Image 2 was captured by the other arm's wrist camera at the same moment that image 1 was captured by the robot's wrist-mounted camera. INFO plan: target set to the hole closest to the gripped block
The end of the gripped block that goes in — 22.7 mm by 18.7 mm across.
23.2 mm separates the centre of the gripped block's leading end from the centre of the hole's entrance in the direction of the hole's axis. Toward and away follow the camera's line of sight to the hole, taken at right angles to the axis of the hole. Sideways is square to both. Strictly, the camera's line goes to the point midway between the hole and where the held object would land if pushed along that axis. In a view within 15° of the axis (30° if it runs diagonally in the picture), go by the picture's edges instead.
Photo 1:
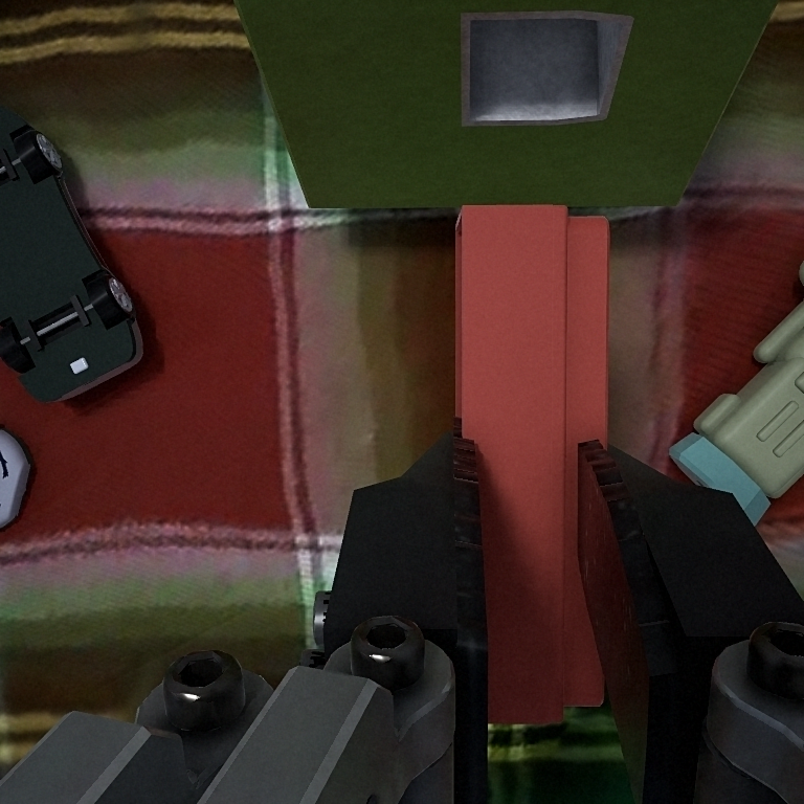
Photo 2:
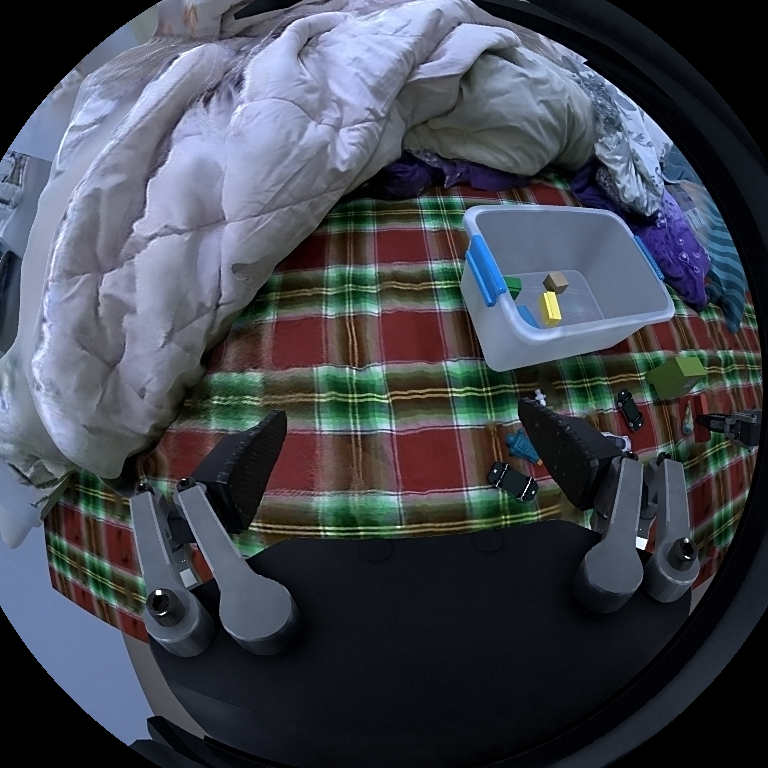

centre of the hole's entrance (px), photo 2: (691, 382)

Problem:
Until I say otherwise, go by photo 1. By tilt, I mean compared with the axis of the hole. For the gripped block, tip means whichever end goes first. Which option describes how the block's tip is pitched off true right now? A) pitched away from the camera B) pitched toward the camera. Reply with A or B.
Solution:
B
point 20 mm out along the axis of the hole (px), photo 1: (541, 200)
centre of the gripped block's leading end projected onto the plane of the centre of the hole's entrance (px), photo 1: (525, 68)
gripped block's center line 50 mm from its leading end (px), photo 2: (702, 429)

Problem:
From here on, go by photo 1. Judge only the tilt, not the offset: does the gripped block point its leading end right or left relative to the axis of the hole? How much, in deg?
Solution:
right, 1°

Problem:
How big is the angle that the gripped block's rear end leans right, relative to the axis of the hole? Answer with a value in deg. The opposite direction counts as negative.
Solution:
-1
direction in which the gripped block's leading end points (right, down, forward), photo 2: [-0.05, -0.97, 0.25]

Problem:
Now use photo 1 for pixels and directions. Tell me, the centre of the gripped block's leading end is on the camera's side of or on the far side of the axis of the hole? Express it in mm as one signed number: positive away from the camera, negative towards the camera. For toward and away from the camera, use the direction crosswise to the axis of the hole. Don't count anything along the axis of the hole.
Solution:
-1.6

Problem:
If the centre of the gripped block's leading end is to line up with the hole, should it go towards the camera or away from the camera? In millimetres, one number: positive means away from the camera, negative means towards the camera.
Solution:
1.6
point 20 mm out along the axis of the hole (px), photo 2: (696, 394)
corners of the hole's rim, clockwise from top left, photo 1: (470, 20), (624, 17), (598, 119), (469, 120)
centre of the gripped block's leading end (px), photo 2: (697, 395)

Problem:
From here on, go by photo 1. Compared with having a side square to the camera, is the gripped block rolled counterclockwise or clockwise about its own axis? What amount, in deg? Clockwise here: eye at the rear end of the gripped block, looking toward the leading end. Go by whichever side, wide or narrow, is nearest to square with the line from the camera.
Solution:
clockwise, 7°
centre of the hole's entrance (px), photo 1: (539, 73)

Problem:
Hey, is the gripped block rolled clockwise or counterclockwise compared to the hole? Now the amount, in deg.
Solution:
clockwise, 3°

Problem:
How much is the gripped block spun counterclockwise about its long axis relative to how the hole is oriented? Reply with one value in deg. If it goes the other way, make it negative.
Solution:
-3
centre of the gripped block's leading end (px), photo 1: (526, 216)
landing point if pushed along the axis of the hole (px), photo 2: (690, 381)

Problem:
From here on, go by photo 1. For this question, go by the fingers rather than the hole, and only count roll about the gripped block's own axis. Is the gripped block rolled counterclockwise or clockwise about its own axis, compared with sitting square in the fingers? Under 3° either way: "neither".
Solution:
neither
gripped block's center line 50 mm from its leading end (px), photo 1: (524, 574)
